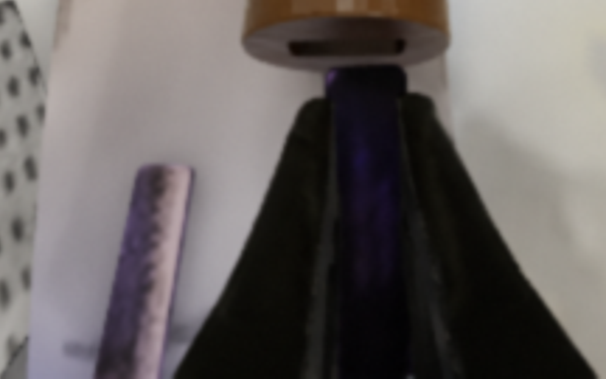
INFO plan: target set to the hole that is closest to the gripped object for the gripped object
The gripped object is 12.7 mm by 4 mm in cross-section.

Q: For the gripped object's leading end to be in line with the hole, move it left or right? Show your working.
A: Leading end at (364, 65), hole at (347, 48)
Gap along the axis ≈ 1.6 mm
Pushed straight in, it lands at (364, 54)
Its miss has a component of 17.6 px right
Scale that way ≈ 6.48 px/mm
Offset = 17.6 / 6.48 = 2.7 mm
=> Left
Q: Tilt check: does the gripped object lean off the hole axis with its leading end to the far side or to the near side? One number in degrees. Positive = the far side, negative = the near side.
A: -16
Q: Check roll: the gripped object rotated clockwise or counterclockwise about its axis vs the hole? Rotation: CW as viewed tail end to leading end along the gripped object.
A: Clockwise
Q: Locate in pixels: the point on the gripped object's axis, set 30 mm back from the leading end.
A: (372, 297)
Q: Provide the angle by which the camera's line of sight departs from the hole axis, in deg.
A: 75°
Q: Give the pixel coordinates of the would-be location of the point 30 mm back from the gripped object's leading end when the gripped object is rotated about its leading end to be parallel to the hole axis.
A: (367, 312)
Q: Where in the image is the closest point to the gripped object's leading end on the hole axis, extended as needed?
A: (347, 59)
